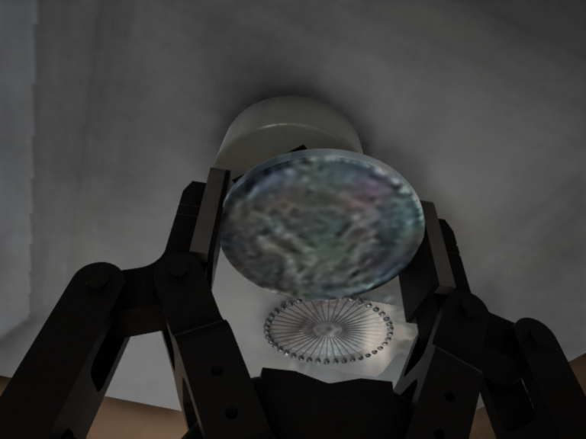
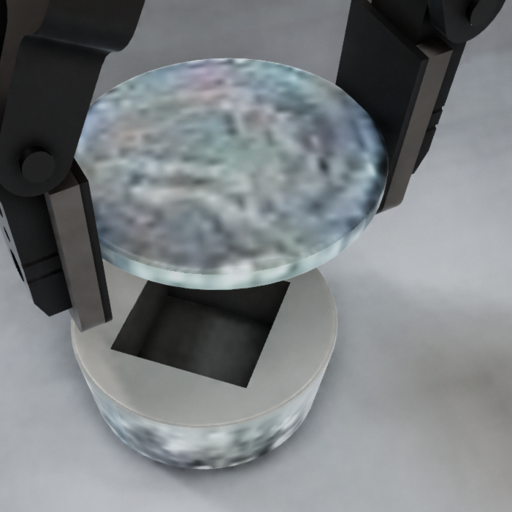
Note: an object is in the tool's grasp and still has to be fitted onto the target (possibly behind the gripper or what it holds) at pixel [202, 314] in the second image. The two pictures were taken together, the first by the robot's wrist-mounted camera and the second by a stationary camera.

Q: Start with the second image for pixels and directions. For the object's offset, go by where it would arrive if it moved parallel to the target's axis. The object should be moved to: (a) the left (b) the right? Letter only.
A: a

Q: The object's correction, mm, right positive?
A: -4.0 mm

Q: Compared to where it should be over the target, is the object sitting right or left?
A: right

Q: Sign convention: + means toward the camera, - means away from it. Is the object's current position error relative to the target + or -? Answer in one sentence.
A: The error is -.

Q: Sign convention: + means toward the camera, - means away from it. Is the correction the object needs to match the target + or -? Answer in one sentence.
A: The correction is +.
